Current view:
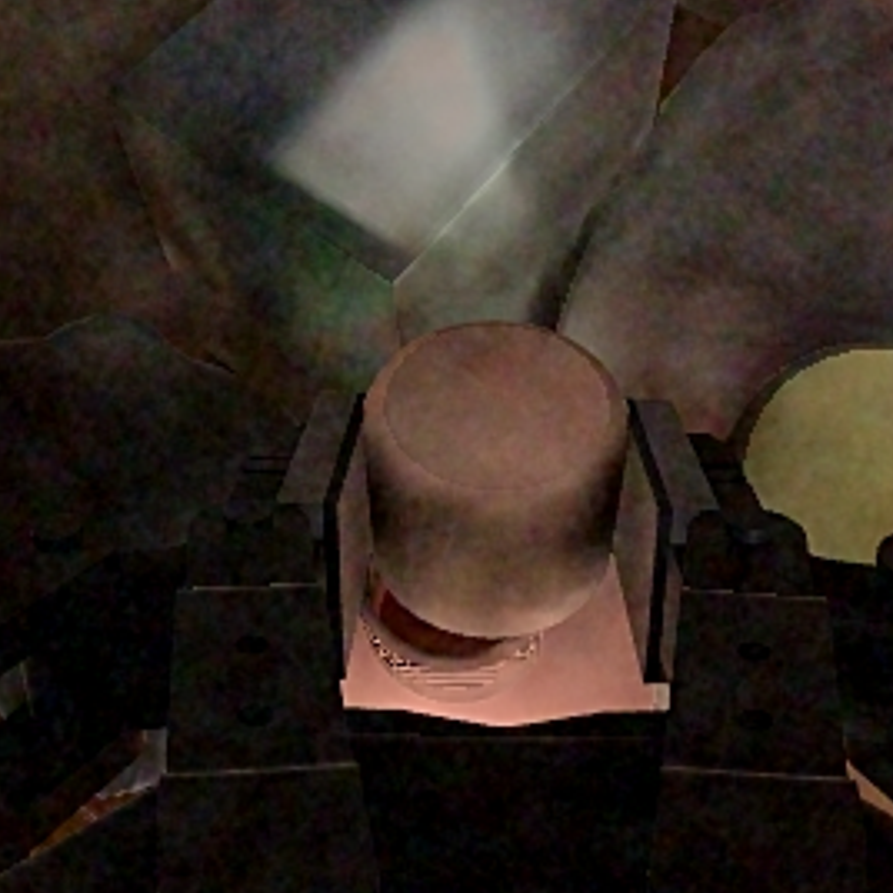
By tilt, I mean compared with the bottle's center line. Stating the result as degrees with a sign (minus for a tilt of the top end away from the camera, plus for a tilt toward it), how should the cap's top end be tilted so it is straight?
+17°
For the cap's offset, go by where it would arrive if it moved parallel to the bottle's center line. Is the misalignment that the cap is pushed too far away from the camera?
Yes
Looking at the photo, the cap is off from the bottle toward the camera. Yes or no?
No
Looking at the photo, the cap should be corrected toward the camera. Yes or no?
Yes
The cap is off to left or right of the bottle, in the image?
Right
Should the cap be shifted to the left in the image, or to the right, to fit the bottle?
It should be shifted to the left.
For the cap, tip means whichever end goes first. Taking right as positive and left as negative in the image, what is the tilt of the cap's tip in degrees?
-2°
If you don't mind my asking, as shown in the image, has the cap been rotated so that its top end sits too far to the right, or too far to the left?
Its top end sits 2° too far to the right.
